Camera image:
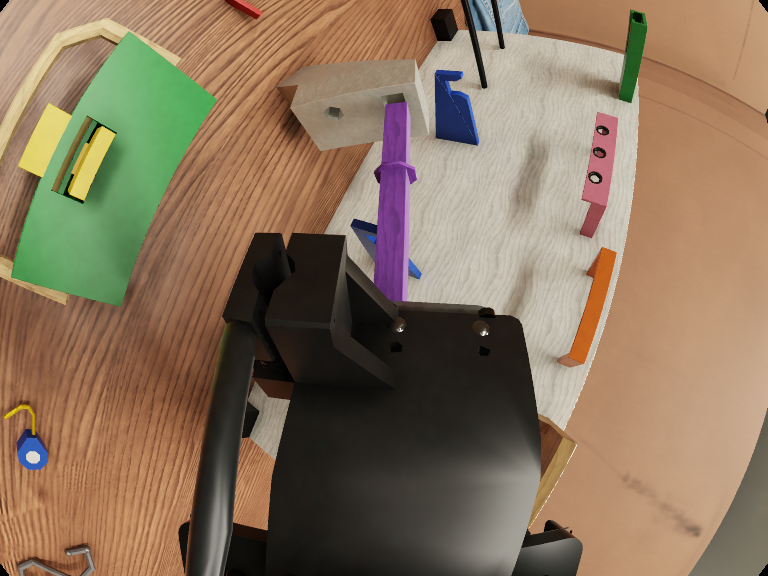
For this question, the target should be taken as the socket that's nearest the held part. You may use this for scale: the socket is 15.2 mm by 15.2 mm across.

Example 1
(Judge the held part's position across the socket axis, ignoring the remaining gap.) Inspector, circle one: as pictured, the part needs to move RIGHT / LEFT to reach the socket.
Left
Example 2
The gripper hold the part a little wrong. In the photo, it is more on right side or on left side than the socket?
Right side
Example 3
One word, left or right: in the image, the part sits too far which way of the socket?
right
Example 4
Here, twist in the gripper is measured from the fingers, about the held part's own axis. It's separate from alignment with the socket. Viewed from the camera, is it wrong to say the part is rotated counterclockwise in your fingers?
No
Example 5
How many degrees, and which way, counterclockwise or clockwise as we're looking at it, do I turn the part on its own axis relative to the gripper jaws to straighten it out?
13 degrees clockwise
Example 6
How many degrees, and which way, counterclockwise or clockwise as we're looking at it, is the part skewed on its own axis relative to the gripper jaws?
13 degrees counterclockwise
